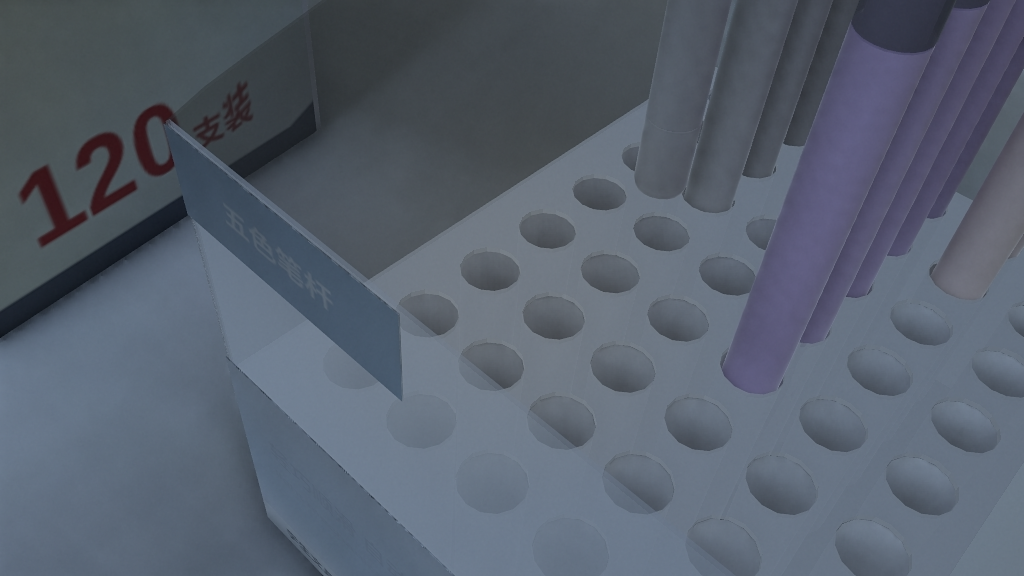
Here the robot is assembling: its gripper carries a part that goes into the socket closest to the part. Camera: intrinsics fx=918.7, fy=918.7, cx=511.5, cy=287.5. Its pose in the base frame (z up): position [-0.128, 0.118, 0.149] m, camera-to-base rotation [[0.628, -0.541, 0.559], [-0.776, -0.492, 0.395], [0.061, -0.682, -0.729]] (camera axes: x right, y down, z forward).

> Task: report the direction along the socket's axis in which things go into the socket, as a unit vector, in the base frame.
[0.00, 0.00, -1.00]

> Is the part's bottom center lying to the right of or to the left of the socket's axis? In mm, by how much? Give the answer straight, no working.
left, 2.2 mm

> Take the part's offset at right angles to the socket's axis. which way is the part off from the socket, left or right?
left

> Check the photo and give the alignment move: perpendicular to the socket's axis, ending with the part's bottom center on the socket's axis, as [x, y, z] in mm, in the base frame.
[1.3, -1.8, 0.0]

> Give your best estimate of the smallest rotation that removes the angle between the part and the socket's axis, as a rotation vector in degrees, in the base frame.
[2, -3, 0]

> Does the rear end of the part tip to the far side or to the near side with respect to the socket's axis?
far side

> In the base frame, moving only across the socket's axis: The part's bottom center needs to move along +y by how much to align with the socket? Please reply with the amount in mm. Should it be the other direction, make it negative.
-1.8

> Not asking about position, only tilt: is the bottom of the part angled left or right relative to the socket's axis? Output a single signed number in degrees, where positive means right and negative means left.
1

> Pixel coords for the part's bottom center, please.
[658, 186]

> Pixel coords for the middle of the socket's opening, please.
[661, 231]

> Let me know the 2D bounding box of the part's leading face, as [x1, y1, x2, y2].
[633, 170, 684, 202]

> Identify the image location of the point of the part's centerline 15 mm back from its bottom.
[676, 106]

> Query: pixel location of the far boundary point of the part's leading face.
[662, 171]

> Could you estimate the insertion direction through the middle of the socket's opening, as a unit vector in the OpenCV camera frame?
[-0.06, 0.68, 0.73]

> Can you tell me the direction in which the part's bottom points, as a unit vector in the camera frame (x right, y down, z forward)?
[-0.07, 0.72, 0.69]

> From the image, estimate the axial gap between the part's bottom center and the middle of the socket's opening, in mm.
9.6 mm

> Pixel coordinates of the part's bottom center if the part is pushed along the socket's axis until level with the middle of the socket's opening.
[648, 229]

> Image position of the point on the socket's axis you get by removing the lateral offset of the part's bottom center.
[672, 187]
